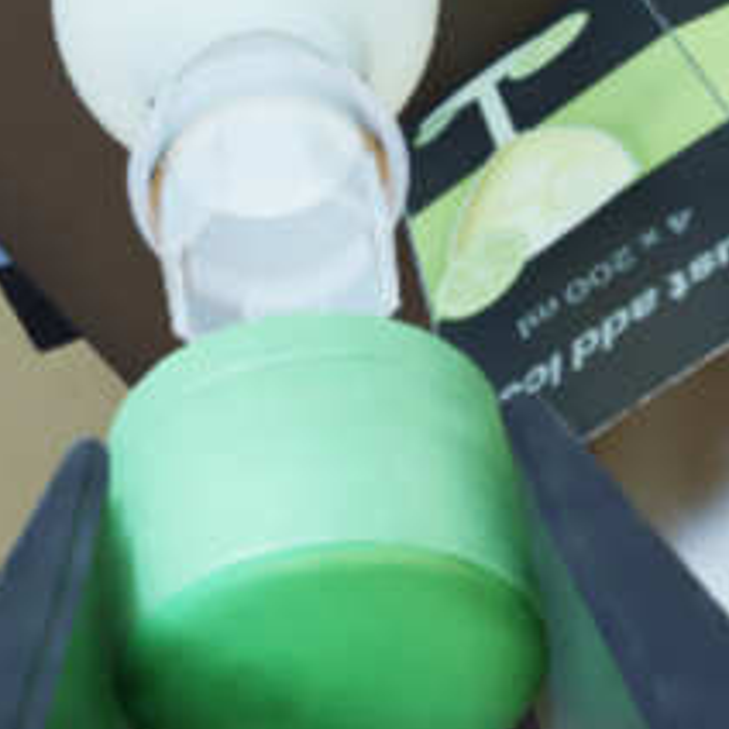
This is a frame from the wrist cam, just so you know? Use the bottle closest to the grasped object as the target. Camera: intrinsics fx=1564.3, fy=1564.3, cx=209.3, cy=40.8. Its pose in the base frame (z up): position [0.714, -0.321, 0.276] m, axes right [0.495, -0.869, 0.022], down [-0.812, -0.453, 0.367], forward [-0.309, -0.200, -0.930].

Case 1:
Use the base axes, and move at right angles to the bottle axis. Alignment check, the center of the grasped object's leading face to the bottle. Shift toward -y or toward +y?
-y

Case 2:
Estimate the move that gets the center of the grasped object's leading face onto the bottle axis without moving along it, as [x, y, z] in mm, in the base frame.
[-3.7, -2.7, 0.0]

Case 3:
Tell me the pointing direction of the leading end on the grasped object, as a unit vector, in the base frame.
[0.19, 0.14, -0.97]

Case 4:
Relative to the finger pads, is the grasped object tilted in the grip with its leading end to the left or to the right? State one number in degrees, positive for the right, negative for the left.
-1

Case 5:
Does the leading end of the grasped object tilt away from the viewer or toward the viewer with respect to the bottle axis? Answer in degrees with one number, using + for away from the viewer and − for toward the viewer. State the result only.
-14

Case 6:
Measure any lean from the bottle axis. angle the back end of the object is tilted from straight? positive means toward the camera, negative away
-14°

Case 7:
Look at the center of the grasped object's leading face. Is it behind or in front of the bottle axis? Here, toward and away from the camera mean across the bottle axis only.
in front

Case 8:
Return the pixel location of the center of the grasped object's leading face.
(305, 451)

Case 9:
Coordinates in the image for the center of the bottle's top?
(281, 277)

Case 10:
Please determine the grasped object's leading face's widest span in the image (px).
397 px

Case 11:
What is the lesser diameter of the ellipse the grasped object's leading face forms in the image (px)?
263 px

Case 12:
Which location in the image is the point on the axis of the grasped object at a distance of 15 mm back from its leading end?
(331, 660)

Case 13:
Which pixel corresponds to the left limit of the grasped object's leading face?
(109, 474)

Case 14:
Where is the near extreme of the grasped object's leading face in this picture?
(287, 310)

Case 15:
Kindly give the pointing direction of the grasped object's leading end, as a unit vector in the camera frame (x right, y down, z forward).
[-0.05, -0.57, 0.82]

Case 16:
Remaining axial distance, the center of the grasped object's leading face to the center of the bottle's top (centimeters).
2.99 cm

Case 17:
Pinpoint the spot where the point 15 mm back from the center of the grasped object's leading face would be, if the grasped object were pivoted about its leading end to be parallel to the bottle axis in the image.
(326, 616)

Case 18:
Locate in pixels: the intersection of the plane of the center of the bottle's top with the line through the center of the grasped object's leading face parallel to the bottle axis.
(276, 229)
